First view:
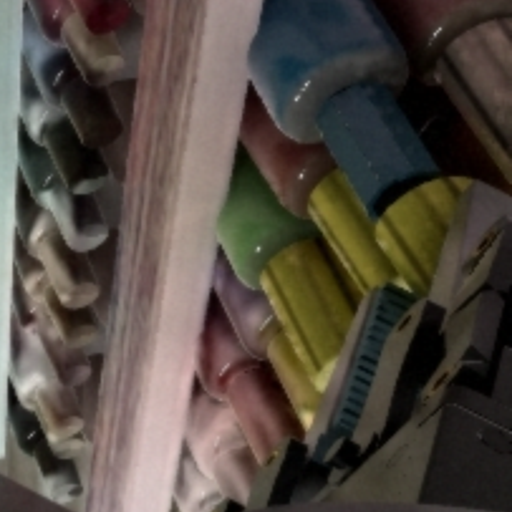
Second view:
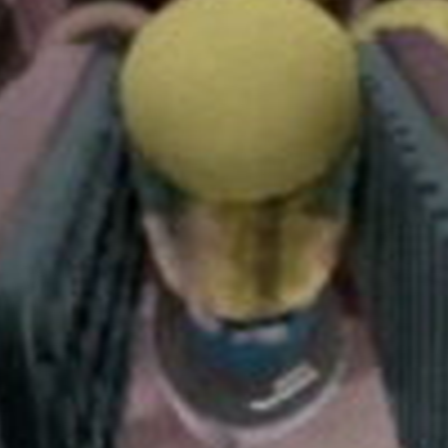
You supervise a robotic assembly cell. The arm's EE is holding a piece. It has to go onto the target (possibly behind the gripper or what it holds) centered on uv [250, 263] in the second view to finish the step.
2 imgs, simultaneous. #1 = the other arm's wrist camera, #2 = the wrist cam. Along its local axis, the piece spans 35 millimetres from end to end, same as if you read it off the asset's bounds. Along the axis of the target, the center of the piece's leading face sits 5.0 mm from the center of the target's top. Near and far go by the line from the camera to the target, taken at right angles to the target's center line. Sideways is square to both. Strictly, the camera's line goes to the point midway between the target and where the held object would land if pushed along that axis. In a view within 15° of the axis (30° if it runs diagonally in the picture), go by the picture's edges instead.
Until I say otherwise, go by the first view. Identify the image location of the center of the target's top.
[405, 197]
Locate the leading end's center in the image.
[425, 212]
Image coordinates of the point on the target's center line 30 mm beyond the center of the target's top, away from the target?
[460, 288]
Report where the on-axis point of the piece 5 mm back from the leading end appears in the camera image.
[436, 226]
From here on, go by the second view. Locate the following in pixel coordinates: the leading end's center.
[246, 228]
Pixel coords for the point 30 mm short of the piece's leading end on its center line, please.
[242, 111]
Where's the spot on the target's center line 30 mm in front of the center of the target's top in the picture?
[252, 179]
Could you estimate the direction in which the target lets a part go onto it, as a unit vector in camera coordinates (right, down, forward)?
[-0.04, 0.19, 0.98]
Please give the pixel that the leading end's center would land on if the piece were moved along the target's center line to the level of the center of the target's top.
[246, 240]
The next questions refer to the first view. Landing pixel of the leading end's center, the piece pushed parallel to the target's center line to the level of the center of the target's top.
[416, 197]
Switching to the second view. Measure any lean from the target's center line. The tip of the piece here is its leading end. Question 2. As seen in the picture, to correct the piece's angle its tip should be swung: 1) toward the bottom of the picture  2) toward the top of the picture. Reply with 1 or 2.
2
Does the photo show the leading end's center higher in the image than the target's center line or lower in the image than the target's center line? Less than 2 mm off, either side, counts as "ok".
Higher
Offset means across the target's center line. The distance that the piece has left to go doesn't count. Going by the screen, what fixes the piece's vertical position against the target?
Bring it lower
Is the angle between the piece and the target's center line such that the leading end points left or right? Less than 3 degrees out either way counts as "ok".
ok
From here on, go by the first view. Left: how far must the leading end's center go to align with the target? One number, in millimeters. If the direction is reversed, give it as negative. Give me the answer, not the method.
1.8
